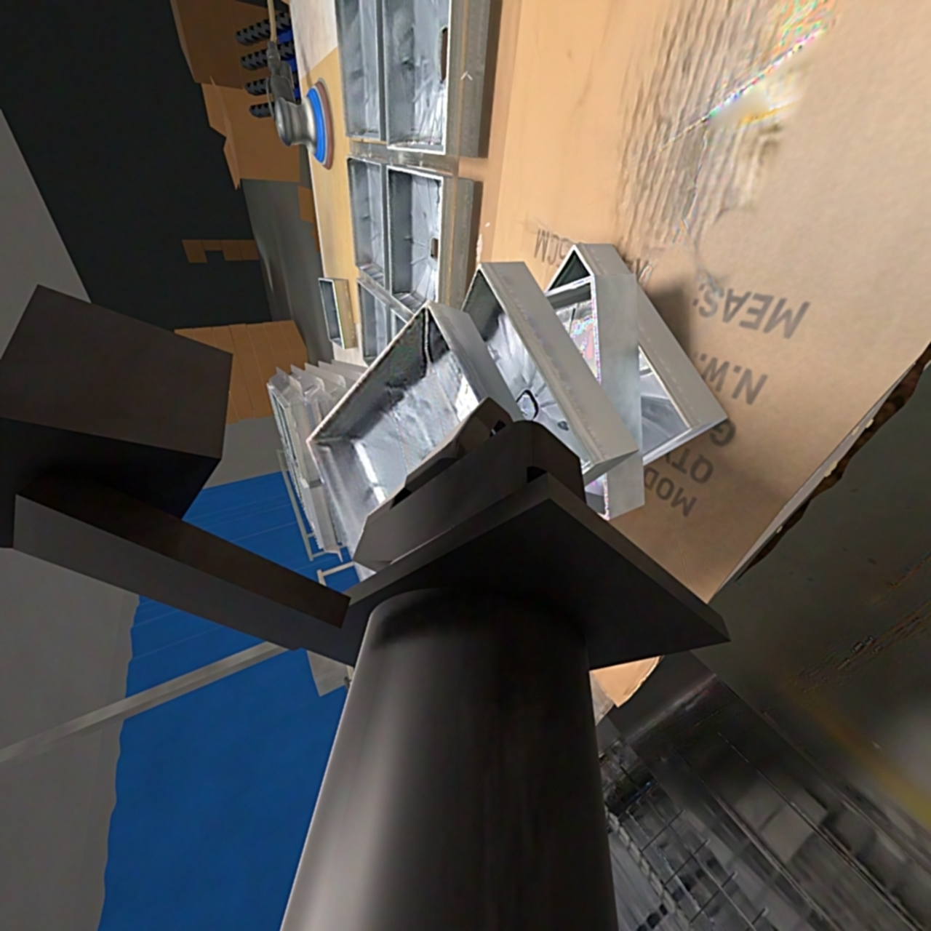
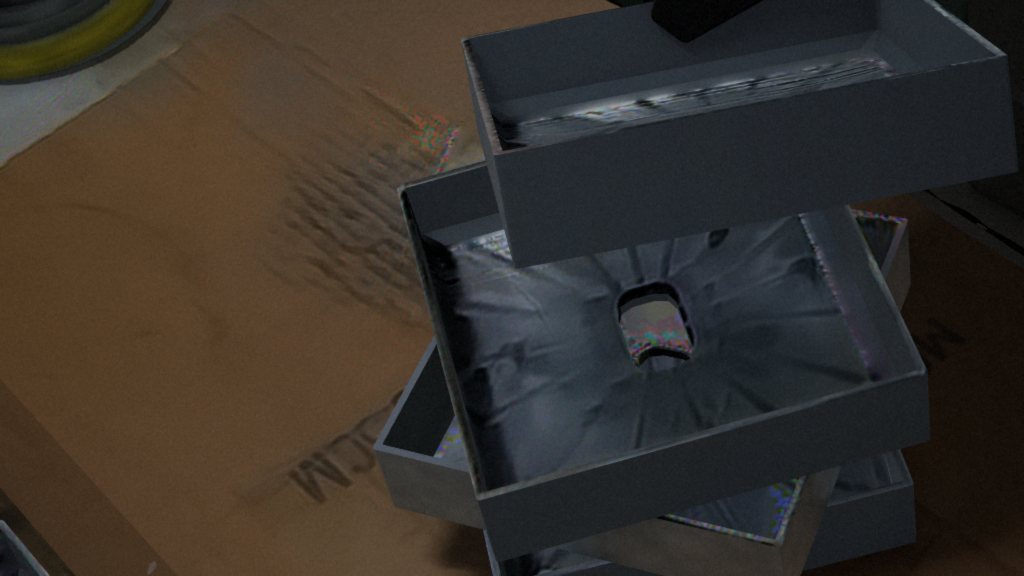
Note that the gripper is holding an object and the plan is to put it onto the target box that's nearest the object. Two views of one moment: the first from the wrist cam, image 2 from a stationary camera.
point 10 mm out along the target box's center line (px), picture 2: (639, 250)

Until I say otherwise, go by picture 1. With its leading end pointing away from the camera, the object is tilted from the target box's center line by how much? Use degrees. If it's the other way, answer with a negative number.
+26
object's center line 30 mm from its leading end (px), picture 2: (705, 50)
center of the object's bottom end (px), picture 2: (721, 152)

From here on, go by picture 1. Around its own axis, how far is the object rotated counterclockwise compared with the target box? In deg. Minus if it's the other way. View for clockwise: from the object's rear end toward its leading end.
-2

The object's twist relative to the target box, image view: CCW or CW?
CW
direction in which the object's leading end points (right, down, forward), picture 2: [0.18, 0.92, 0.35]
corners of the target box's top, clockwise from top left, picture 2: (394, 184), (789, 75), (930, 374), (475, 502)
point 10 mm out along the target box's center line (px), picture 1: (473, 423)
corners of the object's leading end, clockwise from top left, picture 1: (469, 313), (591, 539), (417, 613), (346, 438)
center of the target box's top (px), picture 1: (486, 420)
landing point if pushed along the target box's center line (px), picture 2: (735, 256)

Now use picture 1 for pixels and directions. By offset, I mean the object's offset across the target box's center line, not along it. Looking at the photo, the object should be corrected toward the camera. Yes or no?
No

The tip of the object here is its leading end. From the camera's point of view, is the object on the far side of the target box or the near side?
The near side
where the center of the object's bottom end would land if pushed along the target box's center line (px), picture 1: (502, 459)
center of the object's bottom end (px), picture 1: (440, 477)
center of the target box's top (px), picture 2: (644, 273)

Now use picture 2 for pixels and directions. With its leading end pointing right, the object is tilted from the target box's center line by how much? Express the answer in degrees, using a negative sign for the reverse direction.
0
